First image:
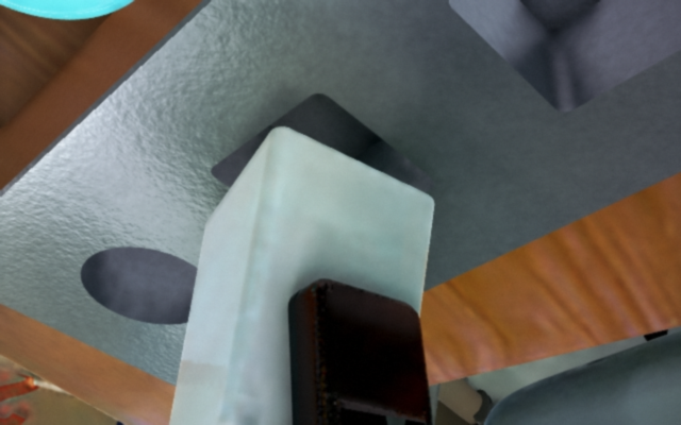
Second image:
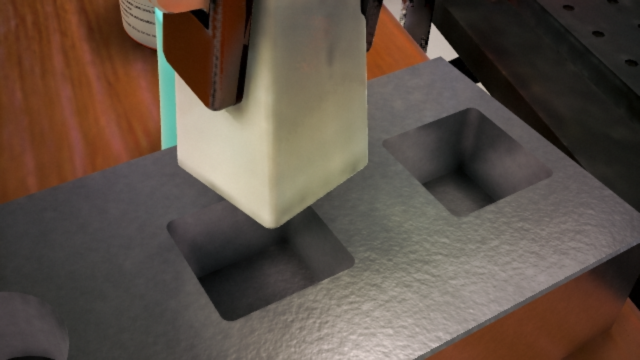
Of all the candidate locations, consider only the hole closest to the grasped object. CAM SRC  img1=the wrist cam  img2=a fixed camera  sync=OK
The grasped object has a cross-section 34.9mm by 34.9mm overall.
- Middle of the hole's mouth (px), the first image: (322, 178)
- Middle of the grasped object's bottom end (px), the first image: (316, 210)
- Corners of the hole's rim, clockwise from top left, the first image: (206, 171), (319, 89), (439, 184), (324, 249)
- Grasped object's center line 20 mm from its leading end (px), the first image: (304, 291)
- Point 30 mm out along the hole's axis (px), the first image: (308, 288)
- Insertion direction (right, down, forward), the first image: [0.08, -0.76, 0.64]
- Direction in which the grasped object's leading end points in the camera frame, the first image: [0.10, -0.74, 0.66]
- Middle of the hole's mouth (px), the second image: (259, 243)
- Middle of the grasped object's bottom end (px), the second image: (273, 164)
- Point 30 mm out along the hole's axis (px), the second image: (256, 155)
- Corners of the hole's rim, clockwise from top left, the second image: (163, 223), (286, 176), (359, 264), (225, 324)
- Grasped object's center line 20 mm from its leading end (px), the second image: (271, 98)
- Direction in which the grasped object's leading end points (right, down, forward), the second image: [-0.02, 0.76, 0.65]
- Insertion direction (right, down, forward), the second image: [-0.04, 0.73, 0.68]
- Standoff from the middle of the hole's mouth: 18.3 mm
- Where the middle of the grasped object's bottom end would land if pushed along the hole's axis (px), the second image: (273, 215)
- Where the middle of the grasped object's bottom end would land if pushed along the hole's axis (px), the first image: (325, 145)
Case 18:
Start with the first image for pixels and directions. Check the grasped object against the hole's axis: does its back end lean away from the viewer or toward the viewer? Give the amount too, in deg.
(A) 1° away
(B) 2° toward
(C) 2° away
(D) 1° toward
B
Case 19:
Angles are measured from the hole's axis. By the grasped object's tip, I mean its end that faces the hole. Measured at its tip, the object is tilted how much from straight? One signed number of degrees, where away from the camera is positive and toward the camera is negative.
+2°
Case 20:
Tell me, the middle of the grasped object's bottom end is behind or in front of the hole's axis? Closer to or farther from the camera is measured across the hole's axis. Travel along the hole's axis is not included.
In front
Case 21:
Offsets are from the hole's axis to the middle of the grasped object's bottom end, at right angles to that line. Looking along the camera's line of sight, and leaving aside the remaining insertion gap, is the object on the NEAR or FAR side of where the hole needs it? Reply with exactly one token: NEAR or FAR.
NEAR
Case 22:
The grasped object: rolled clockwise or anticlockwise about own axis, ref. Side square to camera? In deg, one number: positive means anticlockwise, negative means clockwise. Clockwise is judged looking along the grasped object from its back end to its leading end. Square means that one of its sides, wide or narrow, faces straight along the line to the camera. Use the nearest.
-22
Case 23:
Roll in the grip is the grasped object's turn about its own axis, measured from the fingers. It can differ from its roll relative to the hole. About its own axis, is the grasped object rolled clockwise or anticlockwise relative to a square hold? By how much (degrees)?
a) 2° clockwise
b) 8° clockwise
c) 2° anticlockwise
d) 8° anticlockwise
d
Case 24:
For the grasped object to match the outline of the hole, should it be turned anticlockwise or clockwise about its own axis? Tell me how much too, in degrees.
Clockwise, 15°
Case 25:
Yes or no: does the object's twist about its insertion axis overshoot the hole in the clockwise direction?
No
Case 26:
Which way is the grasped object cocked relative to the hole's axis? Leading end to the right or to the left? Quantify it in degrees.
Right, 1°
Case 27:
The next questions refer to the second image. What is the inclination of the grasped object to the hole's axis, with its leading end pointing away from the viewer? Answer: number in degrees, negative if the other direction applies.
-2
